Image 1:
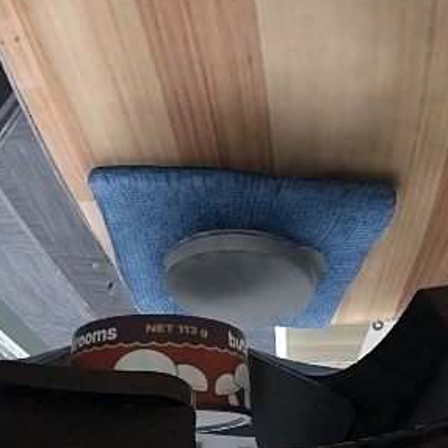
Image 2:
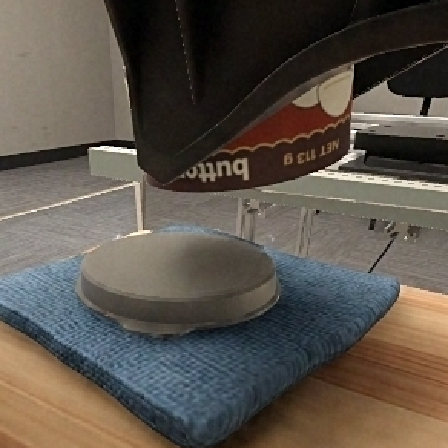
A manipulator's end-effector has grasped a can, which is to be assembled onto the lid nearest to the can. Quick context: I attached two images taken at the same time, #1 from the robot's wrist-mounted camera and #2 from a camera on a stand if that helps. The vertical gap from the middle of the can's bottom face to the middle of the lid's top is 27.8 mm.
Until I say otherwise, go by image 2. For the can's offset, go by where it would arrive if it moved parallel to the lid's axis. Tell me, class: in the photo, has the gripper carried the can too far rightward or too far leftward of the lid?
It has carried it too far rightward.
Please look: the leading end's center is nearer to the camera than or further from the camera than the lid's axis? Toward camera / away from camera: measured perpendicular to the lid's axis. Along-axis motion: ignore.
further
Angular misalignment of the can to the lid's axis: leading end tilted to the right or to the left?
right
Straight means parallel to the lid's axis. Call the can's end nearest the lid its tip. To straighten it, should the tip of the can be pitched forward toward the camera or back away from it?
The tip should be pitched forward toward the camera.
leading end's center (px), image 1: (159, 345)
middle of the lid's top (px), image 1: (238, 294)
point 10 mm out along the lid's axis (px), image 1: (236, 315)
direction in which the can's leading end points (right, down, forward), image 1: [0.00, -0.72, 0.70]
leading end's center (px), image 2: (242, 157)
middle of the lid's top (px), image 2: (178, 259)
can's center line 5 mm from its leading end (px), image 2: (241, 140)
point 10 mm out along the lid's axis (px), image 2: (178, 227)
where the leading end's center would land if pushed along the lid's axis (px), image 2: (236, 241)
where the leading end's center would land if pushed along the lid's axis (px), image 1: (172, 284)
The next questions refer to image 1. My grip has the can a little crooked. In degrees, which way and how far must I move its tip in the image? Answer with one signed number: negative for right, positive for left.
-10°
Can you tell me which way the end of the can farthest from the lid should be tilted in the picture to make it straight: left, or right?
Left
